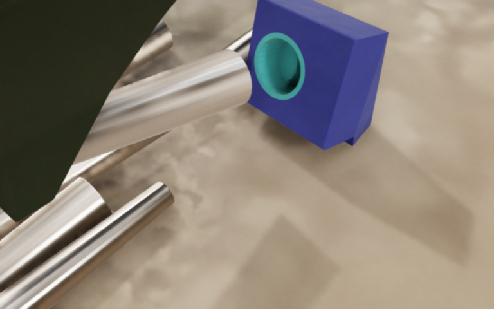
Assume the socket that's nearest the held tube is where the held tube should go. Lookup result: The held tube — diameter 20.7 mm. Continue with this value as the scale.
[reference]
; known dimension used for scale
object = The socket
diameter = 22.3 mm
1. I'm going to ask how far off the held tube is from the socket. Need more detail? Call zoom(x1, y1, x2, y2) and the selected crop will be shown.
zoom(50, 0, 340, 290)
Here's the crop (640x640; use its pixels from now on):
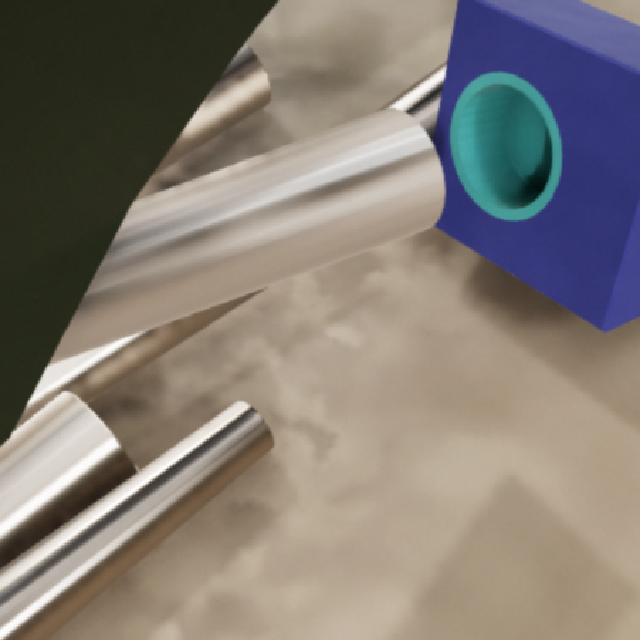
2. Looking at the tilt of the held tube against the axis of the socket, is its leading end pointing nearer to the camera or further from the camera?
Nearer
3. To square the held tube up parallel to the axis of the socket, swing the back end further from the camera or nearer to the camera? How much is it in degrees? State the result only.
Nearer, 8°
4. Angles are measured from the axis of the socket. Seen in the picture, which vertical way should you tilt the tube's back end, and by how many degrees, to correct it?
Up, 5°
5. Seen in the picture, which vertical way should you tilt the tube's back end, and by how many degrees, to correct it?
Up, 5°
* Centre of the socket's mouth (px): [503, 147]
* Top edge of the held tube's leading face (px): [386, 108]
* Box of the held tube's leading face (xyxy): [368, 107, 447, 229]
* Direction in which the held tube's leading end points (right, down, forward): [0.77, -0.37, 0.52]
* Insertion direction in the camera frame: [0.70, -0.29, 0.65]
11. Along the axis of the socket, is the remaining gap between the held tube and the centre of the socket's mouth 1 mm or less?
No
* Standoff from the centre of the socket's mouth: 23.5 mm
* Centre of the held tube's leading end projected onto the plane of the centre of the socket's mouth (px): [501, 145]
